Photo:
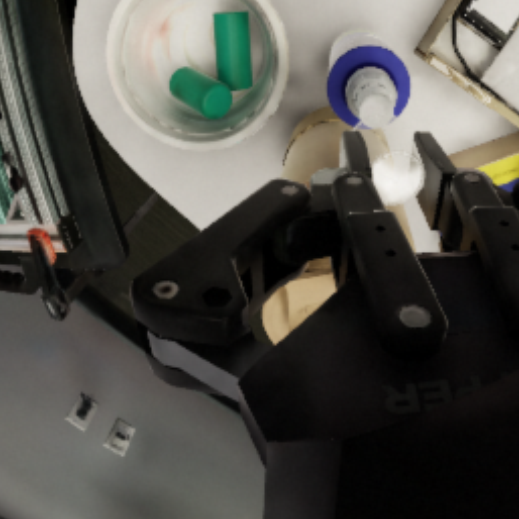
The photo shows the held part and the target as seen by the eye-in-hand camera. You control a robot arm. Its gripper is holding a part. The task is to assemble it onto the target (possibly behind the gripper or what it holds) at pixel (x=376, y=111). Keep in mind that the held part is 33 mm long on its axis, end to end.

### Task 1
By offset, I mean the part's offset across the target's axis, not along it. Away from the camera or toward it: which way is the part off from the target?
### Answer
away

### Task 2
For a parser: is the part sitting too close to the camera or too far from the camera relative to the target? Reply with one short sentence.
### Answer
It is too far from the camera.

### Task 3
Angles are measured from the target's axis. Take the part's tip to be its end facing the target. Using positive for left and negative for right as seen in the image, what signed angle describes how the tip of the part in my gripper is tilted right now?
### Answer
4°

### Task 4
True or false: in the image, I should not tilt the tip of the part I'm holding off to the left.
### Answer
True

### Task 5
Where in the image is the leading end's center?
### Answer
[380, 145]

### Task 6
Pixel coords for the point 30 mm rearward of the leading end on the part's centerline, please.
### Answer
[394, 175]

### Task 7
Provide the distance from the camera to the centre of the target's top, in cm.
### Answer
21.8 cm

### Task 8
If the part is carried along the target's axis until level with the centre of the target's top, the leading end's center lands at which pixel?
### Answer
[374, 121]

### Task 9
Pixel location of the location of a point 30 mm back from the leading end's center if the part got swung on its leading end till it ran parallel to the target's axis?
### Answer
[387, 174]
